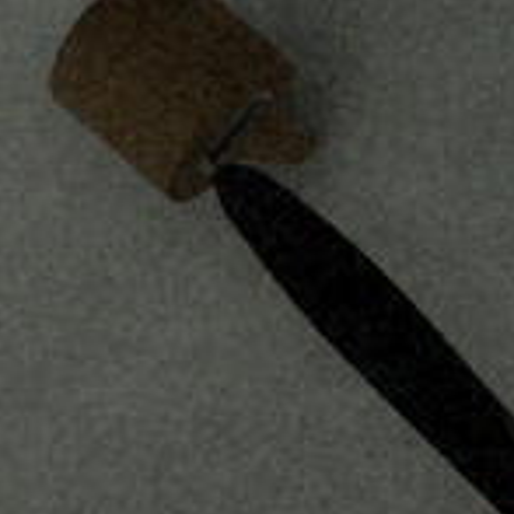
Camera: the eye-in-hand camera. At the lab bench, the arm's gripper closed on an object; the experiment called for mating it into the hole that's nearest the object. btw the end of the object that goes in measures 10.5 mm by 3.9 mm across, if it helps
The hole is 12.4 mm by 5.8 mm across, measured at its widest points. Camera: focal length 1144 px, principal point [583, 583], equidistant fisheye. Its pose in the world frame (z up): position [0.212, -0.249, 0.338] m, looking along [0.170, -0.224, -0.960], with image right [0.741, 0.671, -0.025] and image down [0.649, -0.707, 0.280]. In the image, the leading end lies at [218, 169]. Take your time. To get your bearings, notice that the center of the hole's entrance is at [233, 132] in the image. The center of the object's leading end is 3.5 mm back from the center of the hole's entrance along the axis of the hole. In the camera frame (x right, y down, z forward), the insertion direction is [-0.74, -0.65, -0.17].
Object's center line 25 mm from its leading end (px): [337, 287]
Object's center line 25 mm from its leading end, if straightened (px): [345, 278]
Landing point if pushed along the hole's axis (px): [201, 154]

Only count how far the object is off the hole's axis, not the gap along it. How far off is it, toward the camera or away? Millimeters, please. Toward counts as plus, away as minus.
+4.3 mm

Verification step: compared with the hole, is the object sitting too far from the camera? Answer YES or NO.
NO

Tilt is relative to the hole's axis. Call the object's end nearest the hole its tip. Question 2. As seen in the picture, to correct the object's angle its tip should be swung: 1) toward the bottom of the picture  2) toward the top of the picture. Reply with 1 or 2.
1

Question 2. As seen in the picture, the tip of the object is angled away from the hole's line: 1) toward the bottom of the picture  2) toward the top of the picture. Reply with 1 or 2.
2

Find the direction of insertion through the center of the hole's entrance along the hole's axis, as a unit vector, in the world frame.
[-1.00, 0.00, 0.00]

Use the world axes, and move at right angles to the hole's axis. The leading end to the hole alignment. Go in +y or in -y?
+y

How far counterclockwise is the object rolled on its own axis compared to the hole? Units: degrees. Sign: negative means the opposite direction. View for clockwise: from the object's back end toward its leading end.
+17.7

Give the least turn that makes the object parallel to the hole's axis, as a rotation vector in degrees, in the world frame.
[0, 0, 4]

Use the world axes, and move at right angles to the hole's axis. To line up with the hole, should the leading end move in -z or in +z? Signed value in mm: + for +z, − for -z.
-5.1
